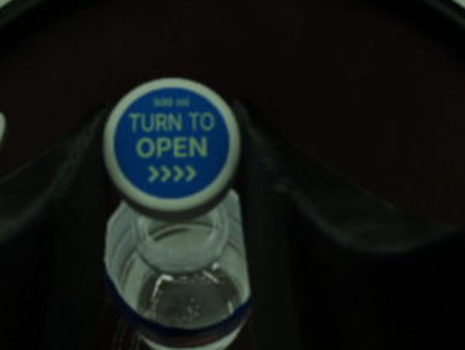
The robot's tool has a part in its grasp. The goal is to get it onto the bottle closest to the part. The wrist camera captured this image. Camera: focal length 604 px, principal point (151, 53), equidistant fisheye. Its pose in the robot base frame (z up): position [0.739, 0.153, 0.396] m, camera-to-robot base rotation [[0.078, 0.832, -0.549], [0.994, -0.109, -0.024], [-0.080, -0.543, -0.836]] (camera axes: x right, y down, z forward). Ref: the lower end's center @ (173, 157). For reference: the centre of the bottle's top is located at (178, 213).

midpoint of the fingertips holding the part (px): (171, 95)
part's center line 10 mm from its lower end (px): (172, 147)
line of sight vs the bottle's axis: 18°
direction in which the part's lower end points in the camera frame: [0.06, 0.39, 0.92]
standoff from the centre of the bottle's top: 35.7 mm
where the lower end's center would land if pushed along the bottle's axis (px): (178, 205)
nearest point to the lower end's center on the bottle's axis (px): (172, 166)
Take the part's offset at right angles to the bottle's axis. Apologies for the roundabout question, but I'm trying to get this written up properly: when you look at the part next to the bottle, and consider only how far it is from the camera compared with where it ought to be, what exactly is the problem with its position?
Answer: It's too far from the camera
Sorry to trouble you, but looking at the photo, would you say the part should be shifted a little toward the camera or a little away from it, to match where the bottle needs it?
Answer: toward
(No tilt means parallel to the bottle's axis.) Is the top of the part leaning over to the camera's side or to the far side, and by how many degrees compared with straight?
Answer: To the camera's side, 10 degrees.
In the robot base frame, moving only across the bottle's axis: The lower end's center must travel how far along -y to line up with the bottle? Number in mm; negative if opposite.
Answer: 0.3
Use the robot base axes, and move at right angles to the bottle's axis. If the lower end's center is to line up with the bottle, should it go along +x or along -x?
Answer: +x
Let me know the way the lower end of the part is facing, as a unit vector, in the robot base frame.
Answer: [-0.17, -0.01, -0.98]
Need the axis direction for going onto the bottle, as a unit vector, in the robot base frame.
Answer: [0.00, 0.00, -1.00]
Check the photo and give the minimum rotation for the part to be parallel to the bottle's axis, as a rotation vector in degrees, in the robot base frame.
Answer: [0, -10, 0]
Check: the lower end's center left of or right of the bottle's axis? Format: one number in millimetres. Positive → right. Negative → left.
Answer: 0.3
